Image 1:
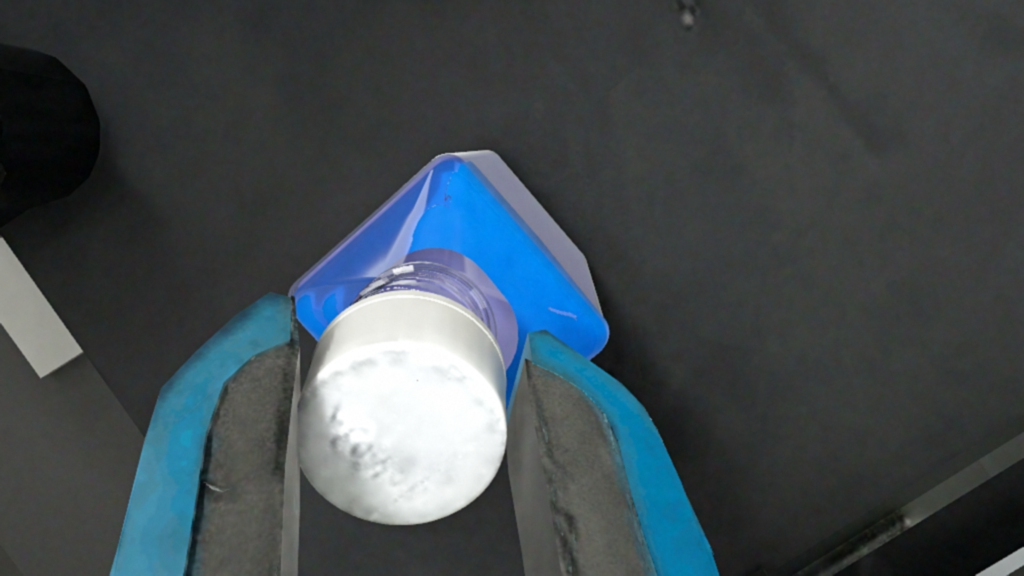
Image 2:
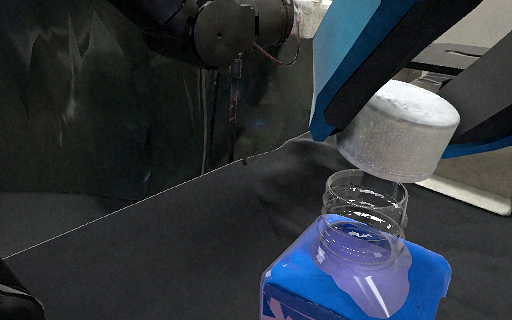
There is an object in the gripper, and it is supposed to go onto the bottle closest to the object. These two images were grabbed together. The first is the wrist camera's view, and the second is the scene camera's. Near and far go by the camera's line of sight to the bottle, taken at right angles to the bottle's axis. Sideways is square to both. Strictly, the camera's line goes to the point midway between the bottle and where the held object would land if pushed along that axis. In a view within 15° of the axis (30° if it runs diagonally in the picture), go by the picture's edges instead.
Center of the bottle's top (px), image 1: (404, 355)
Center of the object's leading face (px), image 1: (409, 379)
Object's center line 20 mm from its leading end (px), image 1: (401, 430)
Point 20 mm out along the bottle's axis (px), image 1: (386, 381)
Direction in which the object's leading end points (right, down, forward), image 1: [-0.05, -0.36, 0.93]
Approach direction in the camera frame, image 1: [0.05, -0.18, 0.98]
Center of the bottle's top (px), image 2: (366, 186)
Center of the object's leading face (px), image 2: (382, 150)
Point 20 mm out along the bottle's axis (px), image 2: (374, 144)
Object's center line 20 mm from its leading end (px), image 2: (402, 107)
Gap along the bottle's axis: 16.8 mm
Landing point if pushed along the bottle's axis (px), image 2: (375, 185)
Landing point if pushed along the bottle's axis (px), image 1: (422, 357)

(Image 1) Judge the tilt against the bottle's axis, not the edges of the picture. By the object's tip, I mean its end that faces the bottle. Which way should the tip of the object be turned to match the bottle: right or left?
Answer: Right

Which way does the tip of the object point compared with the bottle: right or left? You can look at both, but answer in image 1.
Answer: Left

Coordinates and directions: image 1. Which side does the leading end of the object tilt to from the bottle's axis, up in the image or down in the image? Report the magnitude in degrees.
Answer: Up, 10.7°

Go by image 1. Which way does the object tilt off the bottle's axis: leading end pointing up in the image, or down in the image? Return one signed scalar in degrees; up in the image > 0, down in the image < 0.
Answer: 10.7

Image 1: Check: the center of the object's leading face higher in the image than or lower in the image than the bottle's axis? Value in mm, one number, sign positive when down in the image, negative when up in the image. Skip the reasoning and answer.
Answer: 0.4

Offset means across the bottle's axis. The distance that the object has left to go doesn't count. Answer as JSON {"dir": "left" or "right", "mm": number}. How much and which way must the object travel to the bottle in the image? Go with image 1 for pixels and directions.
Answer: {"dir": "left", "mm": 4.2}

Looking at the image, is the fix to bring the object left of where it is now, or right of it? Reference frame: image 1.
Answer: The fix is to bring it left.
